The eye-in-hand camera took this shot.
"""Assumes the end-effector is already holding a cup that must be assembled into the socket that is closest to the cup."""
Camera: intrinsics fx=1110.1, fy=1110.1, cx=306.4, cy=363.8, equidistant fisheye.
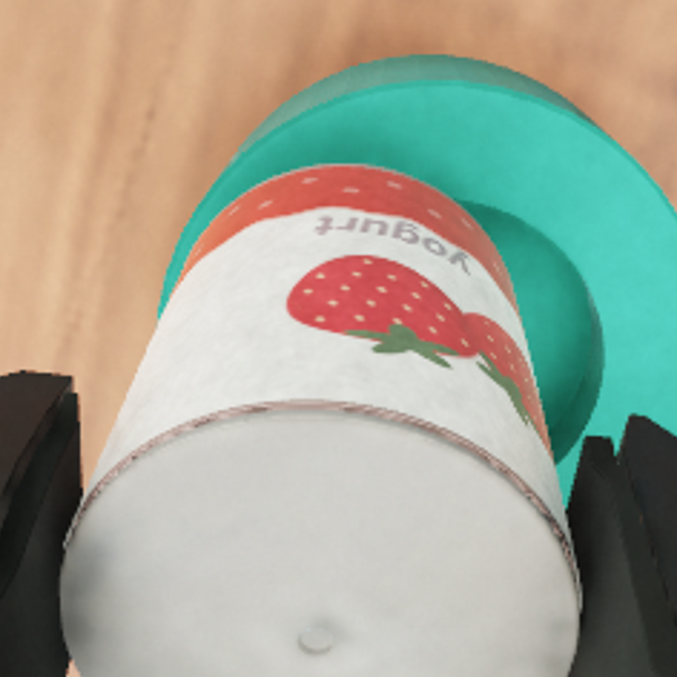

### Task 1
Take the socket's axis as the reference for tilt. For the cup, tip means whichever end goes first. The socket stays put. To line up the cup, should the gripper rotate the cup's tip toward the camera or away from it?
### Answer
Rotate the tip 6.7° away from the camera.
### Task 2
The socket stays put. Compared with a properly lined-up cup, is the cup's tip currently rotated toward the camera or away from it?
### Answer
The tip is rotated 6.7° toward the camera.
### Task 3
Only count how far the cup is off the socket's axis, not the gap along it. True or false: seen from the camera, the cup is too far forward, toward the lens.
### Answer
True
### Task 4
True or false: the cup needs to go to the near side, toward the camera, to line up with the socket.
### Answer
False
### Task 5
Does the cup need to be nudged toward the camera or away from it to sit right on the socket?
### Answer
Away from it
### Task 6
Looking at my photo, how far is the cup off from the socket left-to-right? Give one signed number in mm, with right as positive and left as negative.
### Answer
-12 mm
